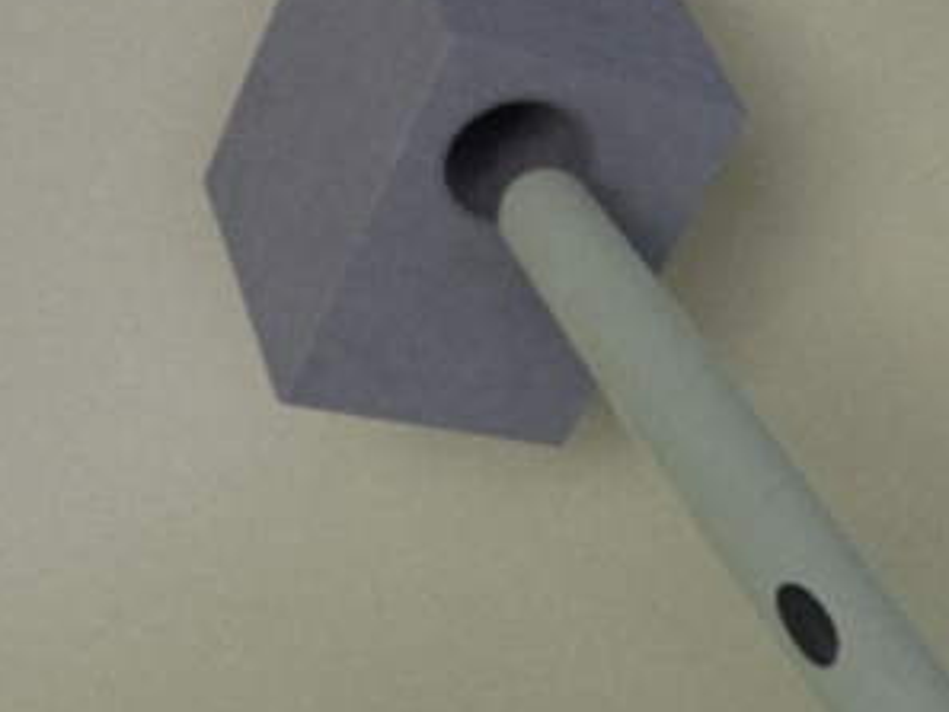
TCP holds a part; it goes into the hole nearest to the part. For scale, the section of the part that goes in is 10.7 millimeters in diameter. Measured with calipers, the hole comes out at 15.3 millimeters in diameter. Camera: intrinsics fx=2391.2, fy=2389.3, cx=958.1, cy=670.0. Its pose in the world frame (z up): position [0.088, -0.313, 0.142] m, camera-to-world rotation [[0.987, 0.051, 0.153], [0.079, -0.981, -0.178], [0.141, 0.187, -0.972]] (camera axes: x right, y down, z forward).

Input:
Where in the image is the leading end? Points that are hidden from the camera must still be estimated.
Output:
(532, 196)
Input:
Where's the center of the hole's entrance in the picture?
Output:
(516, 161)
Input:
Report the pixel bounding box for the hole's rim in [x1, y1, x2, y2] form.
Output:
[443, 100, 586, 220]
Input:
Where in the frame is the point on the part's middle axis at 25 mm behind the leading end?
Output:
(645, 355)
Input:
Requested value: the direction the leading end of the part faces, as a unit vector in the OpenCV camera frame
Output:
[-0.53, -0.73, 0.43]
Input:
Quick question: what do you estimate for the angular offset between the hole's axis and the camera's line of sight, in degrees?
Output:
40
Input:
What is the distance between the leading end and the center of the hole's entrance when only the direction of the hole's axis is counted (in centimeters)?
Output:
0.3
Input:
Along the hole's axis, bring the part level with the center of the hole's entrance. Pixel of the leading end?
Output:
(525, 179)
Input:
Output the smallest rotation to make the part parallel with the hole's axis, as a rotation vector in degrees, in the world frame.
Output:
[-5, -9, -5]
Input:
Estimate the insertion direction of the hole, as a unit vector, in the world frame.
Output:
[-0.33, 0.58, -0.75]
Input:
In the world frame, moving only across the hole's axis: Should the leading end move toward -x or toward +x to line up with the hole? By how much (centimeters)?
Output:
0.1 cm -x
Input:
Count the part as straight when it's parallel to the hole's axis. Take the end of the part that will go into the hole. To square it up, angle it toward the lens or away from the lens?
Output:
Away from the lens
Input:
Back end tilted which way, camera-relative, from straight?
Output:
Away from the camera.
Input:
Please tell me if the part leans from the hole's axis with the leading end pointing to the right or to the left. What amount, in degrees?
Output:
8 degrees left
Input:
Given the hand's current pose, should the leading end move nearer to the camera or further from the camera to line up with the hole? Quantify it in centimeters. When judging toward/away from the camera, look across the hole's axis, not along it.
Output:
0.3 cm nearer
